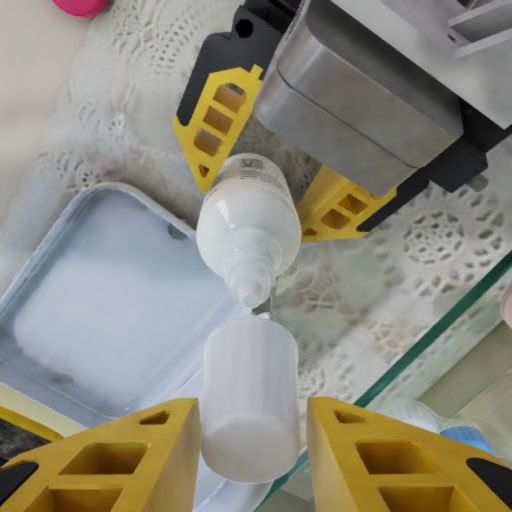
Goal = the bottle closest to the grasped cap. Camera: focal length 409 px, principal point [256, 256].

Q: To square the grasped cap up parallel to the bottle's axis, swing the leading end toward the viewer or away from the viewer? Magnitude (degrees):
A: 0 degrees
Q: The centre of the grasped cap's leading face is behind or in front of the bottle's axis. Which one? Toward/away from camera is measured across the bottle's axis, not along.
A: Behind
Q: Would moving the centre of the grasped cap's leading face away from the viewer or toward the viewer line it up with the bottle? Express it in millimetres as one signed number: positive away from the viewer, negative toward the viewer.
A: -2.9
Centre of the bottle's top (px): [250, 301]
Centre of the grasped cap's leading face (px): [251, 354]
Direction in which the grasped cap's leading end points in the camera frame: [-0.01, -0.43, 0.90]
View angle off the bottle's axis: 32 degrees
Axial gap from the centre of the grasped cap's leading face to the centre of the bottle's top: 22.1 mm
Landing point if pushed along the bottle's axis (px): [250, 309]
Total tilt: 0 degrees
